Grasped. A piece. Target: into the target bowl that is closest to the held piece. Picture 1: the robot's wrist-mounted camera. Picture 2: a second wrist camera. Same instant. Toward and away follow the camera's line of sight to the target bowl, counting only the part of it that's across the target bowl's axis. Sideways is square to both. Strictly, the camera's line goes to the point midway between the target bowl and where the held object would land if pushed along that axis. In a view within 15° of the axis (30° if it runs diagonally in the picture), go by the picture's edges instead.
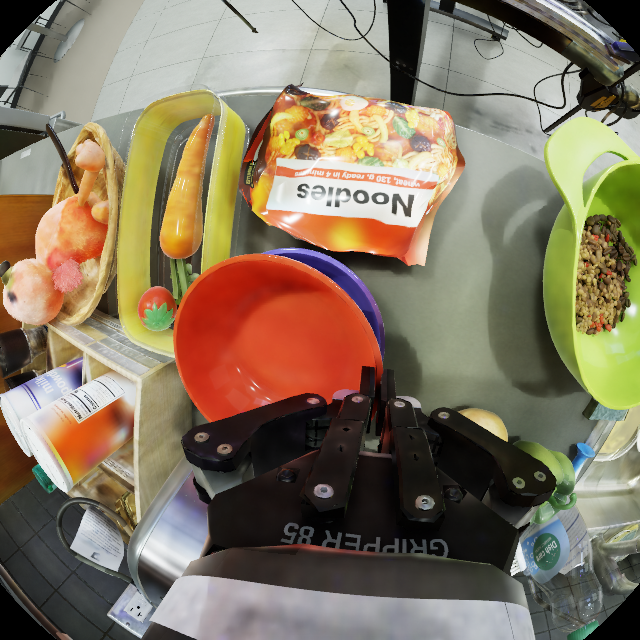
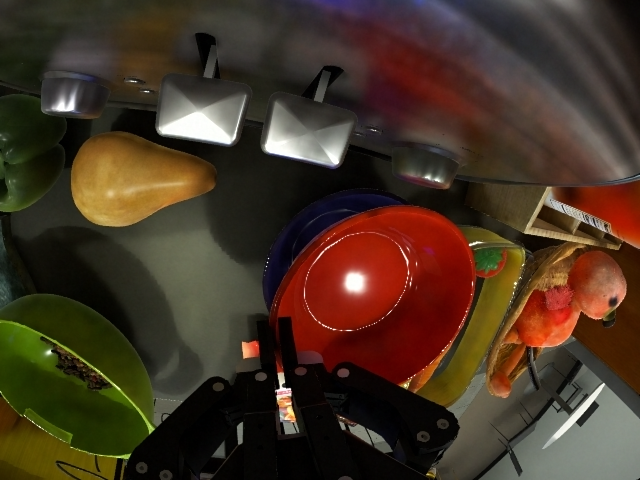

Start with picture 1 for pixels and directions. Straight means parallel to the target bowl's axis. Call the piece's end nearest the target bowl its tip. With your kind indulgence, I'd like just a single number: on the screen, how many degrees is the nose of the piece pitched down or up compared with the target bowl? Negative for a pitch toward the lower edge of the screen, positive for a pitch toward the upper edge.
+3°
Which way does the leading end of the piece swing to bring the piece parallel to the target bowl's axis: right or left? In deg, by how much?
1° left
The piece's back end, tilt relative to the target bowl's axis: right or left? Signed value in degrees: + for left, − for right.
1
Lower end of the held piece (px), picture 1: [289, 345]
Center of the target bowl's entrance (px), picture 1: [291, 342]
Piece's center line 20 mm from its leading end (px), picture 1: [279, 355]
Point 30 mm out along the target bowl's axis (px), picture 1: [277, 356]
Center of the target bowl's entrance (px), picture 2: [356, 281]
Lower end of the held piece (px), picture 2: [359, 284]
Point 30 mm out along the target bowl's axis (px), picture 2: [371, 303]
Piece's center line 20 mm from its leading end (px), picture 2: [369, 298]
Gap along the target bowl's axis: 6 mm
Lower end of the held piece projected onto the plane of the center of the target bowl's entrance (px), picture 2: [356, 280]
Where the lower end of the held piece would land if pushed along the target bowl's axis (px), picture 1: [291, 342]
